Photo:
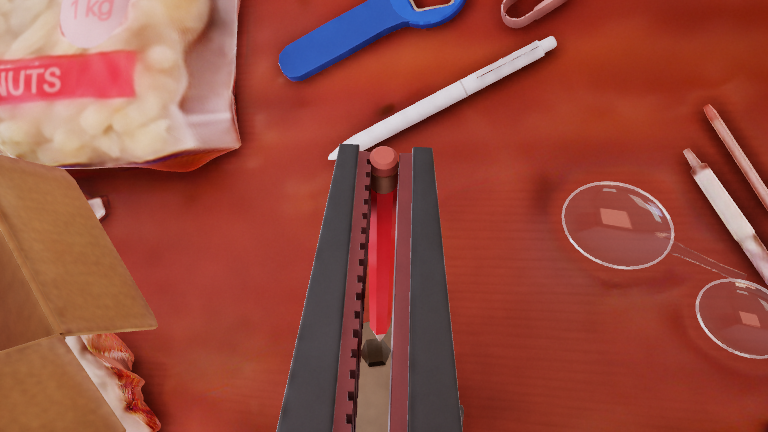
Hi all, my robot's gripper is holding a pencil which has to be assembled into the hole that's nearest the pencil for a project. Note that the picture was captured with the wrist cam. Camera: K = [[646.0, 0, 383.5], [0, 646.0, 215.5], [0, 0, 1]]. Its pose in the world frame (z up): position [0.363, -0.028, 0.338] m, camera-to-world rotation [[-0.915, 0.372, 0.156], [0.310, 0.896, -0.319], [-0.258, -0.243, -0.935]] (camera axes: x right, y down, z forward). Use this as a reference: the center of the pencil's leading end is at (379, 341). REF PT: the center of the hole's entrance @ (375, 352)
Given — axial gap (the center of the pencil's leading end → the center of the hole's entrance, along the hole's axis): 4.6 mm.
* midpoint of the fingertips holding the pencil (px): (384, 187)
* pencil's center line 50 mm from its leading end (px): (380, 293)
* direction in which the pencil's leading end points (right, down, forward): [-0.01, 0.49, 0.87]
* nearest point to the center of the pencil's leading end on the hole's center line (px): (375, 349)
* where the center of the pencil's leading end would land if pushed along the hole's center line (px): (379, 344)
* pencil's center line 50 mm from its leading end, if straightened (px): (377, 300)

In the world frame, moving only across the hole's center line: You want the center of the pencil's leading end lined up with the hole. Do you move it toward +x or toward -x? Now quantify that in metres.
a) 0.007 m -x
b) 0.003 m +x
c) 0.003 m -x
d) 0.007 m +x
b

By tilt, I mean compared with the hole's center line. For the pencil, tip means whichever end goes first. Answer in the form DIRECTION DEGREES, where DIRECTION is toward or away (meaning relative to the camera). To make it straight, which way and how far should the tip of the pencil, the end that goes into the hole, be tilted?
away 3

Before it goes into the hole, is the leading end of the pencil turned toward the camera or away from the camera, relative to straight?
toward

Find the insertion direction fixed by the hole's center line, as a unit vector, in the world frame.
[0.29, 0.12, -0.95]

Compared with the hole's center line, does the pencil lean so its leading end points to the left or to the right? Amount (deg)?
left, 2 degrees

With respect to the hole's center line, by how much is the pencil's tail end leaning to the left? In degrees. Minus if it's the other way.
-2

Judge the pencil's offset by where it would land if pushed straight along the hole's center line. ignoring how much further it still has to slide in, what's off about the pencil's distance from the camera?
it's too far

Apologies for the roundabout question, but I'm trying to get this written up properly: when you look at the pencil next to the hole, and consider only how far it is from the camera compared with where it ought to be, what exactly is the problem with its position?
It's too far from the camera

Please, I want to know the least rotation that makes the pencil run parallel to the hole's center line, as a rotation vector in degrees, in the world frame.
[-2, 2, 0]

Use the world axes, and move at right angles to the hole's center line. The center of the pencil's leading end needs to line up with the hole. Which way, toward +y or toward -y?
+y
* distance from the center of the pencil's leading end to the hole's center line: 0.004 m
